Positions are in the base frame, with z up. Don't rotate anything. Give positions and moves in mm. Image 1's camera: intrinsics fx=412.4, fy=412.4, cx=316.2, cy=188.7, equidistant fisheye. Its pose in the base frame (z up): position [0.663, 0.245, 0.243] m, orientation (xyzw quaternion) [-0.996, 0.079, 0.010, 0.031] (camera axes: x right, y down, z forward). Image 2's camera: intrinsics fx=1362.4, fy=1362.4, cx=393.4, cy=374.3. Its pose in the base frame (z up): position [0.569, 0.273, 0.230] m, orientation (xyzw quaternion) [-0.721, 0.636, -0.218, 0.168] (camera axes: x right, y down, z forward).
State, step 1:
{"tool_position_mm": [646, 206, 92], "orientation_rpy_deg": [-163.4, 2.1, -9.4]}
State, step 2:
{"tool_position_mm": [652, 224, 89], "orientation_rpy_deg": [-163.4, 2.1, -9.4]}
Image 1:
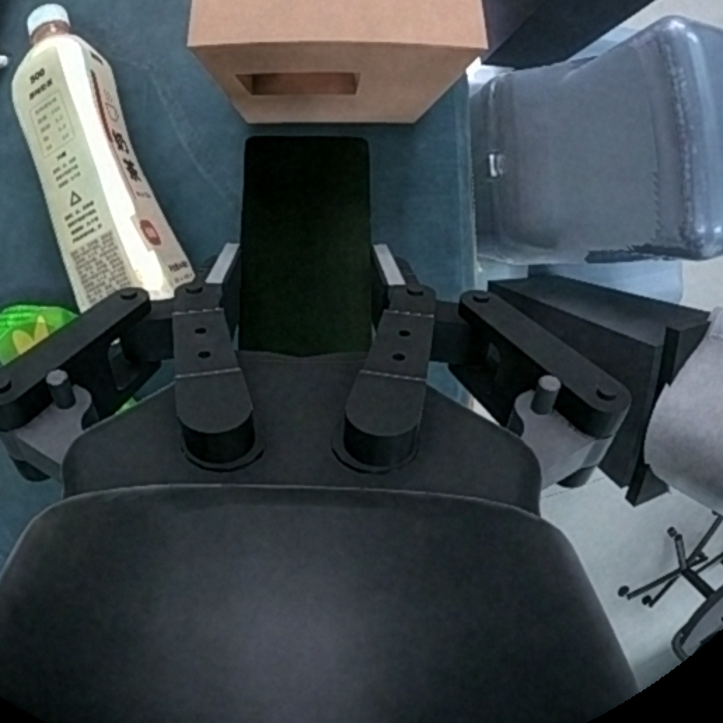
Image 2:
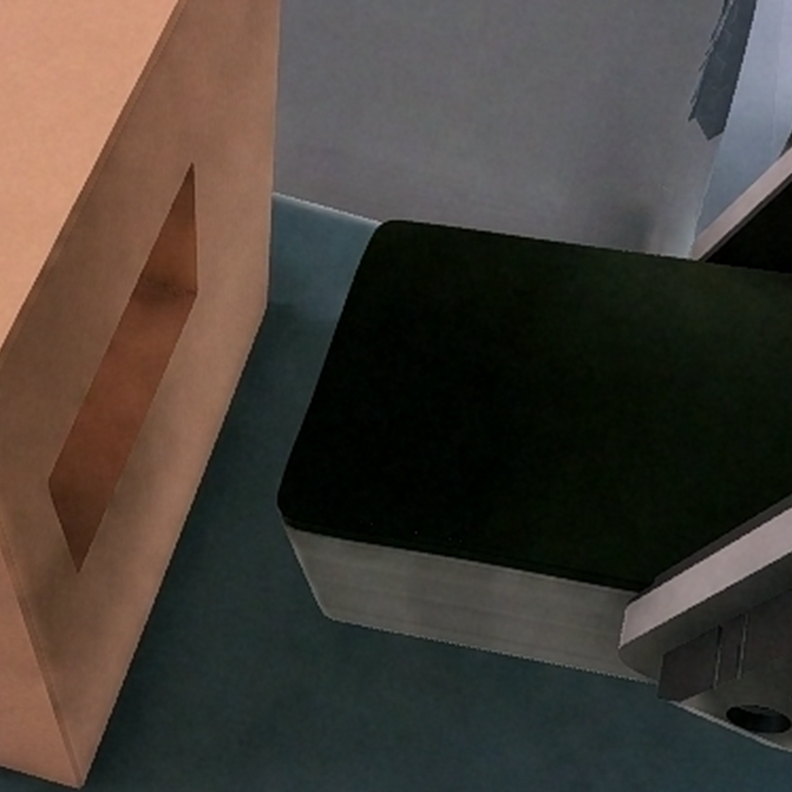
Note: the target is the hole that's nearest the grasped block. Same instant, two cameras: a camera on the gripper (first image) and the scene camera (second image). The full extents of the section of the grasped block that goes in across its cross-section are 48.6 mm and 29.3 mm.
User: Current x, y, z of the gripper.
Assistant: [652, 224, 89]

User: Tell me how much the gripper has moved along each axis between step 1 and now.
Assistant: [6, 18, -3]

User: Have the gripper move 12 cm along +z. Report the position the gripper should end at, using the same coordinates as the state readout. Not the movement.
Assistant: [652, 224, 209]
